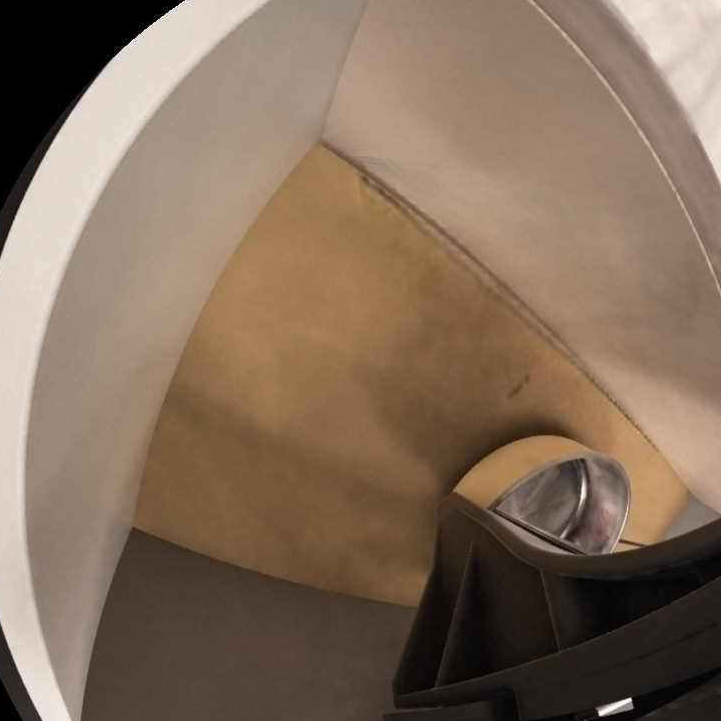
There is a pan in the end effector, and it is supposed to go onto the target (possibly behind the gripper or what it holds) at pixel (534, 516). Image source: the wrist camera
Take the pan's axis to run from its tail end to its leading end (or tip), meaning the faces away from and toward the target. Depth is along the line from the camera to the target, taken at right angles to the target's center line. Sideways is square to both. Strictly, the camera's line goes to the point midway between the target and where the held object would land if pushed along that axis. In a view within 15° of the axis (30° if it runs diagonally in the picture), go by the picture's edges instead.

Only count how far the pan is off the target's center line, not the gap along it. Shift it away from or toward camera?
Away
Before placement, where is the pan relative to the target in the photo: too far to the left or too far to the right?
It's too far to the left.
